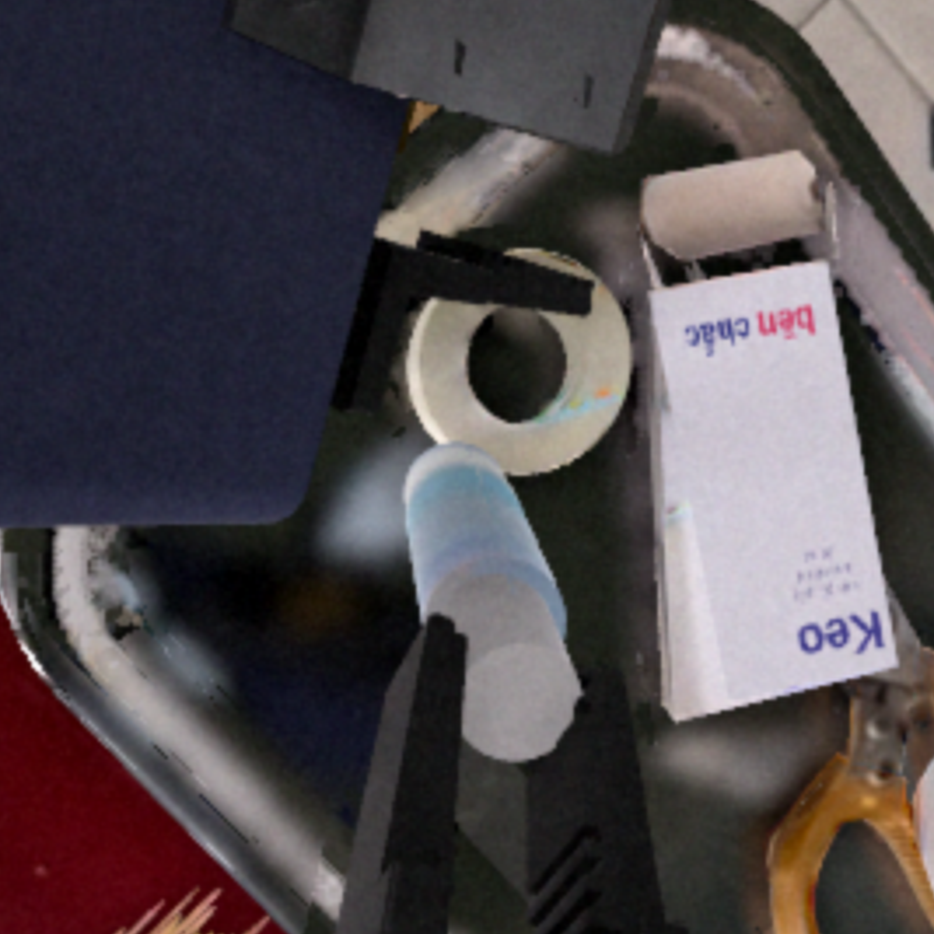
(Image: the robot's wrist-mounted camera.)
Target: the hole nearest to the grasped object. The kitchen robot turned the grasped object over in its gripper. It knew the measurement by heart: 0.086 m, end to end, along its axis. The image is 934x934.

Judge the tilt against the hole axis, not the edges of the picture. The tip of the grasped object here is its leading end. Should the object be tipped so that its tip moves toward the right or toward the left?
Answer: Its tip should move toward the left.

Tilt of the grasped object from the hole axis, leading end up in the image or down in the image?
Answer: up

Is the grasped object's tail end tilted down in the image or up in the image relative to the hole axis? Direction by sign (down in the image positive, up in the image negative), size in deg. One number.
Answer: 13

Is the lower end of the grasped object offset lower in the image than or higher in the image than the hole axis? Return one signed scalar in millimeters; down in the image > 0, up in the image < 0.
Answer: 27
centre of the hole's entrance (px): (527, 361)
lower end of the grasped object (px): (455, 492)
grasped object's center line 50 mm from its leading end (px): (484, 590)
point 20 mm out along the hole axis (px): (552, 358)
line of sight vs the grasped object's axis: 19°
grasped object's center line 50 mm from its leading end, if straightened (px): (513, 517)
